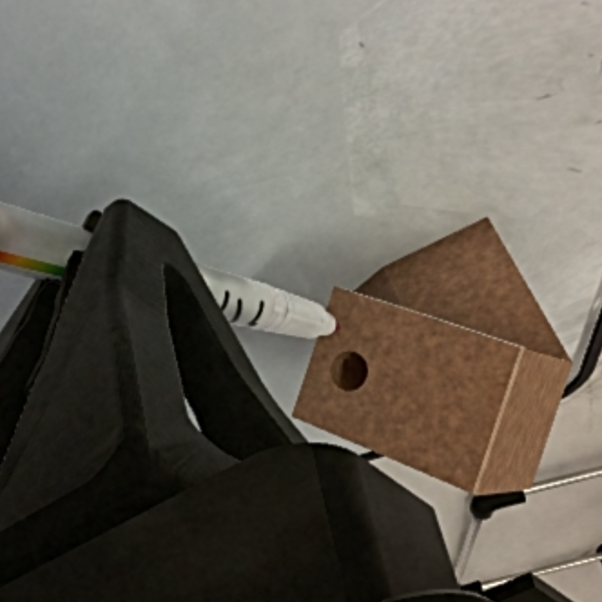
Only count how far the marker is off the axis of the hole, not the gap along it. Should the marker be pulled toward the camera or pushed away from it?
pushed
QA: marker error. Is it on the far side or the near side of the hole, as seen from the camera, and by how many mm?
Near side, 1 mm
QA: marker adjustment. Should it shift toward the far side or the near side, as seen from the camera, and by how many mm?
Far side, 1 mm
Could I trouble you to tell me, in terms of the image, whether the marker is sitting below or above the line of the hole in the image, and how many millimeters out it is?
Above, 10 mm
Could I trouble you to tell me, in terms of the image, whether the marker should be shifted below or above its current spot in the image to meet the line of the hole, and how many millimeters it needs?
Below, 10 mm
